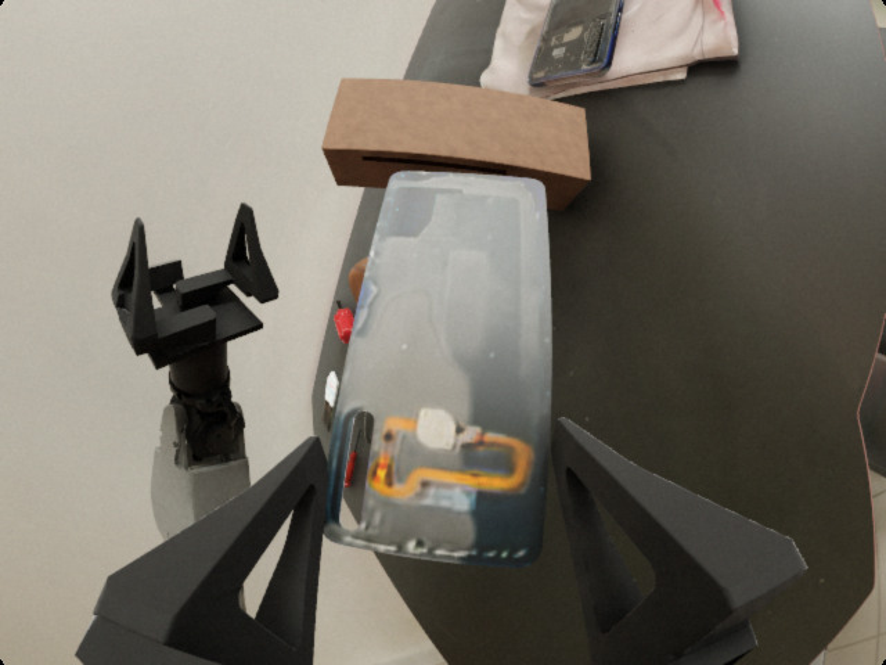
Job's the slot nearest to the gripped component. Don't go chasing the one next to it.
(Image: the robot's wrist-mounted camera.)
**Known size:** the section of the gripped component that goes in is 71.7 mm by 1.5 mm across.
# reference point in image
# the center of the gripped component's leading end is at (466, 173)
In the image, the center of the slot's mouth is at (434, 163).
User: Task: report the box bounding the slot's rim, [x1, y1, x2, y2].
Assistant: [362, 156, 507, 174]
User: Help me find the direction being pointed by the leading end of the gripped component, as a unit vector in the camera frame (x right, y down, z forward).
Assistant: [0.09, -0.91, 0.41]
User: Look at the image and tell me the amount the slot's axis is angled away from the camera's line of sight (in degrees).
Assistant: 58.9°
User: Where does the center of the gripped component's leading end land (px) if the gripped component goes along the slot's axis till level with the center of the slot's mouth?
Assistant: (468, 152)
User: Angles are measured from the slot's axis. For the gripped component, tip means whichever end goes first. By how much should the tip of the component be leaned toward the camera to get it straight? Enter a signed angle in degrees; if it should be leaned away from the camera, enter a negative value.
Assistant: 18.5°
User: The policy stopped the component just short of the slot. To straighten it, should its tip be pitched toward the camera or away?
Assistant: Its tip should be pitched toward the camera.
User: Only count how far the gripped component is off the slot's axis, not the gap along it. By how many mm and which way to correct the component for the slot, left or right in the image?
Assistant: 16 mm left
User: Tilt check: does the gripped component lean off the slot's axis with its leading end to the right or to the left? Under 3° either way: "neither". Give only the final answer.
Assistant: neither
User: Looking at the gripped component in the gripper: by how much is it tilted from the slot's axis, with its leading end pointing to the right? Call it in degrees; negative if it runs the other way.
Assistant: 0.7
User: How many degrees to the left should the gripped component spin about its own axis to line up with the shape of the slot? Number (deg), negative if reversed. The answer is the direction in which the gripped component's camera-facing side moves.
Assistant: -7.0
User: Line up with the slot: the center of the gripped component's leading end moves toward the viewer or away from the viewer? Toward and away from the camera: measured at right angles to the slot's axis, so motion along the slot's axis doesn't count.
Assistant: away
